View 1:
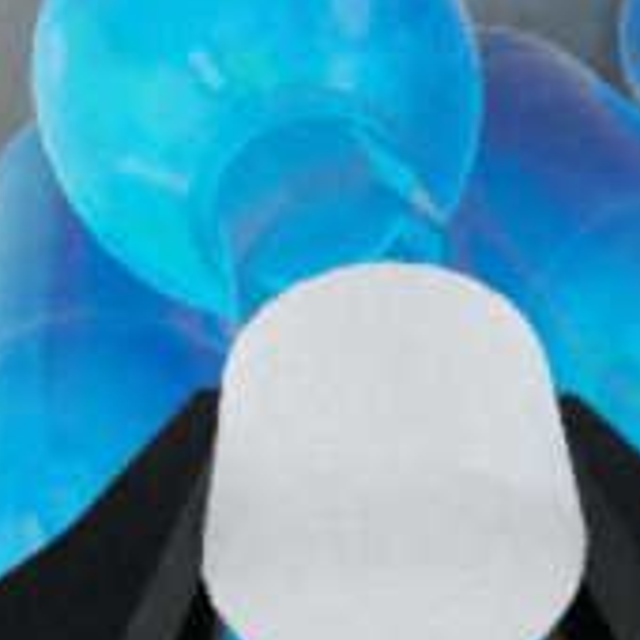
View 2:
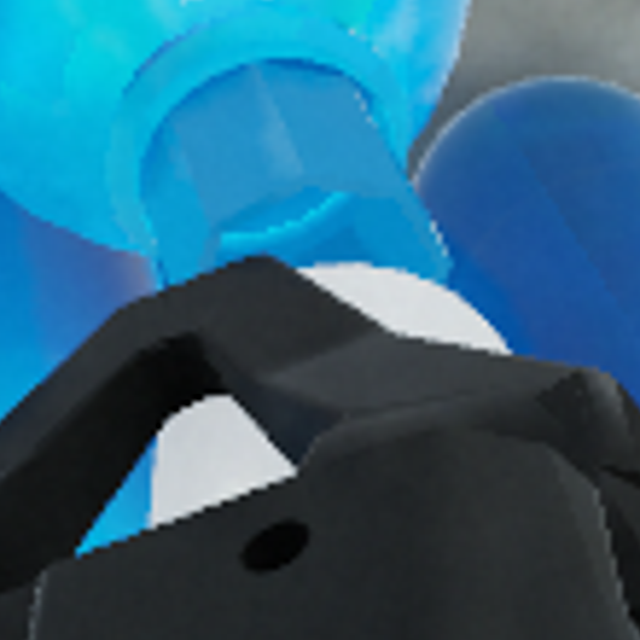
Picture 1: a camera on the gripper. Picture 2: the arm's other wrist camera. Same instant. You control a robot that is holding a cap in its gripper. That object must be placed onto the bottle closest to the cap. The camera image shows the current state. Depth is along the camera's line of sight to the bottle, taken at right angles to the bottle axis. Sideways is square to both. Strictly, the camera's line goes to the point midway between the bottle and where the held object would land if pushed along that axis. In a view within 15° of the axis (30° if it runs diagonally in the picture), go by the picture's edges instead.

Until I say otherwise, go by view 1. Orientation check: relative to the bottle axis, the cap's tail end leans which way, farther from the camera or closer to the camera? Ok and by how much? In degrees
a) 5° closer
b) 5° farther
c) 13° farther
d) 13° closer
b

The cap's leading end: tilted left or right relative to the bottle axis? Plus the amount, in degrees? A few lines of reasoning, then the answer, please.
Leading end at (386, 397)
20 mm back along its center line: (394, 553)
If it were straight, that would be at (440, 523)
The difference has a component of 55.5 px left
At about 12.46 px/mm, that's 55.5 / 12.46 = 4.5 mm
Its tail end leans asin(4.5 / 20) = 13° that way, so its leading end points right
=> 13° right

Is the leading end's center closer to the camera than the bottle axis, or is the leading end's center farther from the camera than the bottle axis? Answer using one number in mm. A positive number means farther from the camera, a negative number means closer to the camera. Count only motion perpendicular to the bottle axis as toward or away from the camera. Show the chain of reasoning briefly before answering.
View 1: leading end at (386, 397), bottle at (348, 290)
View 2: leading end at (343, 428), bottle at (317, 290)
Let g be the gap along the axis, d the offset away from view 1's camera, and s the offset to the right in view 1
s ≈ -0.8 mm
In view 1 it looks 10.7 mm out along the axis: 0.47 g + 0.88 d + 0.01 s = 10.7
In view 2 it looks -2.4 mm across the axis (right is positive): -0.91 d + 0.42 s = -2.4
Solving: g = 18.5 mm, d = 2.3 mm
=> 2.3
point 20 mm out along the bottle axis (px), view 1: (389, 384)
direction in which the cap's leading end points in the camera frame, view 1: [0.00, -0.44, 0.90]
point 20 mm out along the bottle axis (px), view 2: (374, 427)
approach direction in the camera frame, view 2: [-0.21, -0.46, 0.87]
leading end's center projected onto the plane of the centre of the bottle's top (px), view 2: (294, 302)
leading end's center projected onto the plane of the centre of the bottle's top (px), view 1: (348, 310)
